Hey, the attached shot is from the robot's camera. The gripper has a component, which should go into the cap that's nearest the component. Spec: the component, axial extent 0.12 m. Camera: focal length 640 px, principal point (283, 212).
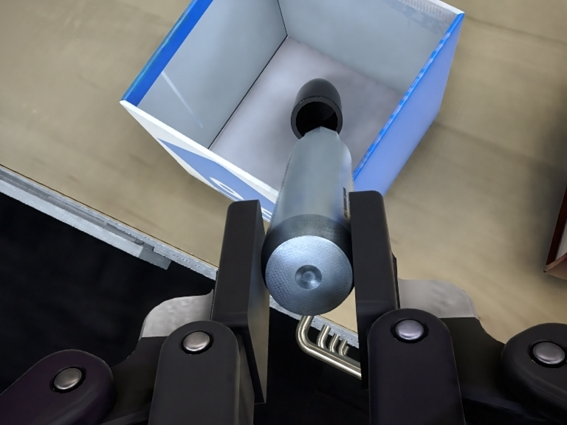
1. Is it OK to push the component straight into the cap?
Not yet. Tilt the component's back end 6° further from the camera, pivoting on its leading end. Shift the component 2.7 mm to the left. Then slide it straight in.
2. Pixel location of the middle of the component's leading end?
(321, 148)
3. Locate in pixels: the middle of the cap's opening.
(316, 121)
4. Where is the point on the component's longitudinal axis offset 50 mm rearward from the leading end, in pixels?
(317, 185)
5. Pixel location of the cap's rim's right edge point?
(337, 123)
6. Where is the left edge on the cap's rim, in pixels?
(295, 120)
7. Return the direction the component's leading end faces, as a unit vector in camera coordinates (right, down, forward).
[0.08, -0.32, 0.94]
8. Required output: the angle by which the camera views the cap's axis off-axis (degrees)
17°
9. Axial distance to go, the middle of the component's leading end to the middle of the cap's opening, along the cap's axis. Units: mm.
35.3 mm
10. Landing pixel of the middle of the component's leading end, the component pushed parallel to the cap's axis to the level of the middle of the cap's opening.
(323, 120)
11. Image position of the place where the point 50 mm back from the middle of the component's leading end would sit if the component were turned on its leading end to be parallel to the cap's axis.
(319, 202)
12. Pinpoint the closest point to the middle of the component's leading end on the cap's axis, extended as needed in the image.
(314, 149)
